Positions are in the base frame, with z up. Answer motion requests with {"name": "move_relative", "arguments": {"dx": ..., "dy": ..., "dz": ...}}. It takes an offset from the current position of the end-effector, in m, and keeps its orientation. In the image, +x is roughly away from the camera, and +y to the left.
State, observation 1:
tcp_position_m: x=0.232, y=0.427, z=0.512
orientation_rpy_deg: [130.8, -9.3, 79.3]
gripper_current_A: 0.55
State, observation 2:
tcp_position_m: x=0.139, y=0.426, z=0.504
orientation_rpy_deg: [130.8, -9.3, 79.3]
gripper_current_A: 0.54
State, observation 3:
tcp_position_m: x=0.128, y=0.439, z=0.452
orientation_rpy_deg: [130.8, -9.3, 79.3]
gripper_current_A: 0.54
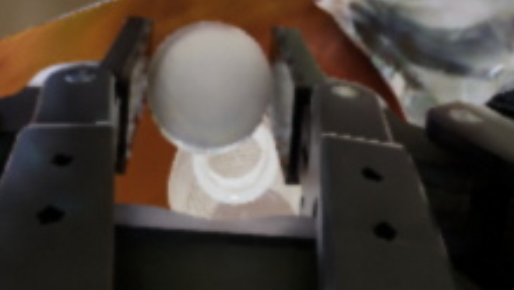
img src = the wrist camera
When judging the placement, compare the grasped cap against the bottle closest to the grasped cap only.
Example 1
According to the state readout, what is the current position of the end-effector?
x=0.128, y=0.439, z=0.452

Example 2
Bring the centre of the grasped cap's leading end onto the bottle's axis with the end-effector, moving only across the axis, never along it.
{"name": "move_relative", "arguments": {"dx": 0.005, "dy": -0.003, "dz": 0.000}}
